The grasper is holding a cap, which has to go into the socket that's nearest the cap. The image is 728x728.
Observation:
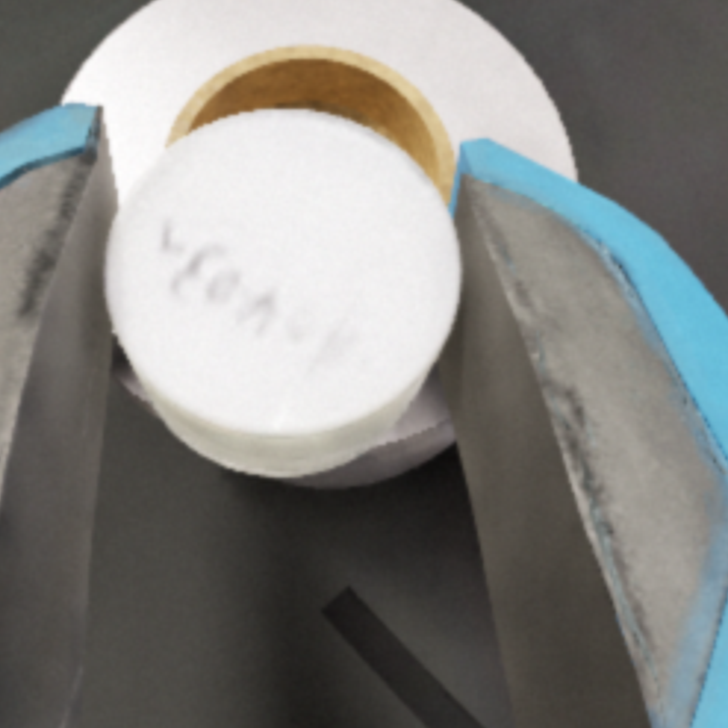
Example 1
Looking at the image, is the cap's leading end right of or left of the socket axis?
left
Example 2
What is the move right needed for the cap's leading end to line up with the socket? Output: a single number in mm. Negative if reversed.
3
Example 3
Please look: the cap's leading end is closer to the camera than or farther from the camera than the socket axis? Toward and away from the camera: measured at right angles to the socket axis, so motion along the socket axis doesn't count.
closer
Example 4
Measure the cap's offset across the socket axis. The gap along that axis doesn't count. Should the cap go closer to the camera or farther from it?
Farther
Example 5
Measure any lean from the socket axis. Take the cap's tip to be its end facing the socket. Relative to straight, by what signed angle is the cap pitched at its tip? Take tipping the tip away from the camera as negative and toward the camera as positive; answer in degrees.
+6°
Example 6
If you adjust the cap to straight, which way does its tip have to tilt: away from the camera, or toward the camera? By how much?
Away from the camera, 6 degrees
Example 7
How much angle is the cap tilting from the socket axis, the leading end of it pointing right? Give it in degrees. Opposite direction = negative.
-1
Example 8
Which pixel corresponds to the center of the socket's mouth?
(309, 167)
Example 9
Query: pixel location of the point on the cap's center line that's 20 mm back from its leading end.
(282, 267)
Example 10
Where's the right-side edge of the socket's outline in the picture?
(440, 171)
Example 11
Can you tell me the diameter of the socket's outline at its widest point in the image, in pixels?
262 px
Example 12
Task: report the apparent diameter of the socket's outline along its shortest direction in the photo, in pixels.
236 px
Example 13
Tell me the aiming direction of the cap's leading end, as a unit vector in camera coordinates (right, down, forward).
[0.03, 0.42, 0.91]
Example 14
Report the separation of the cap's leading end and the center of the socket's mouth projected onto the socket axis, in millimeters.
6 mm
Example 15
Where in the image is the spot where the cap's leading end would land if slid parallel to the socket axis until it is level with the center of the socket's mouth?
(282, 336)
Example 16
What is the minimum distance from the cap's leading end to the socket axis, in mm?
27 mm
